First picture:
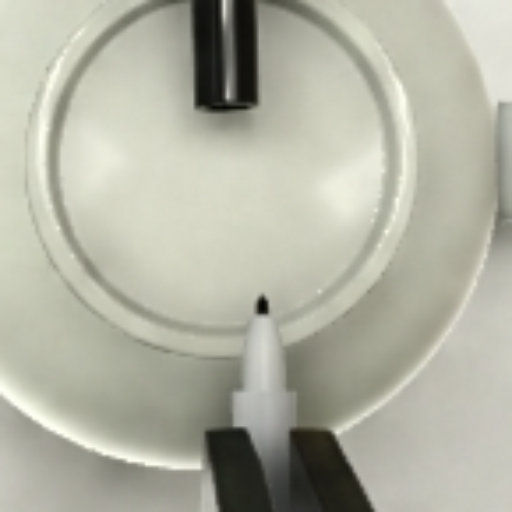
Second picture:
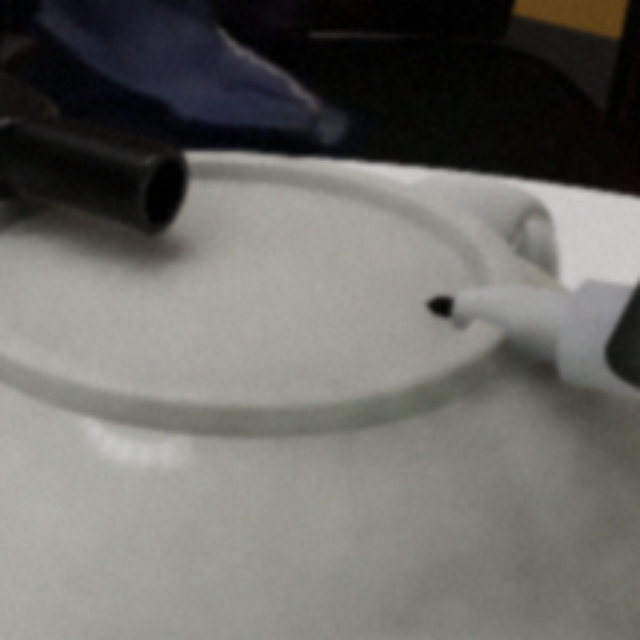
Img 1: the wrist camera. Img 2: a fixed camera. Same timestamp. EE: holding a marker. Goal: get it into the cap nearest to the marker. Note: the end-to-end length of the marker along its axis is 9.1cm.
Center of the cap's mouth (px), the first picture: [227, 108]
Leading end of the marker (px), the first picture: [262, 292]
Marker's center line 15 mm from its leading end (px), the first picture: [263, 384]
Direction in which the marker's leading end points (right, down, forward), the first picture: [0.00, -1.00, 0.10]
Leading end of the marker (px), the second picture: [424, 303]
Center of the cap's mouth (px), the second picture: [163, 191]
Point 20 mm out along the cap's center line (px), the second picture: [326, 238]
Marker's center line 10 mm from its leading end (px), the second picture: [518, 320]
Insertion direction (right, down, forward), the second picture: [-0.75, -0.32, 0.59]
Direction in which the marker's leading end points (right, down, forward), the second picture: [-0.71, -0.20, 0.67]
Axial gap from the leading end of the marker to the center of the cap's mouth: 28.9 mm
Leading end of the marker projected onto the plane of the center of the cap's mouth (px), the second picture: [189, 231]
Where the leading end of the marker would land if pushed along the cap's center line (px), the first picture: [256, 112]

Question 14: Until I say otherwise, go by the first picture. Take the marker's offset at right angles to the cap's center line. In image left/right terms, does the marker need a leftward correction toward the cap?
Yes

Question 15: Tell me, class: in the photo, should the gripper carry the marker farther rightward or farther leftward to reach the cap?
It should carry it farther leftward.

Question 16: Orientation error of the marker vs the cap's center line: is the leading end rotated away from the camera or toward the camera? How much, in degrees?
8° away

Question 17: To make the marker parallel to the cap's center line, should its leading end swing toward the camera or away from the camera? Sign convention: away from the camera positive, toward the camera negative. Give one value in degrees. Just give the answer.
-8

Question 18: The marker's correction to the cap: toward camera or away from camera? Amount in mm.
Toward camera, 7.4 mm.

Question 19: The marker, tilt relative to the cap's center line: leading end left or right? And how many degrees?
1° right
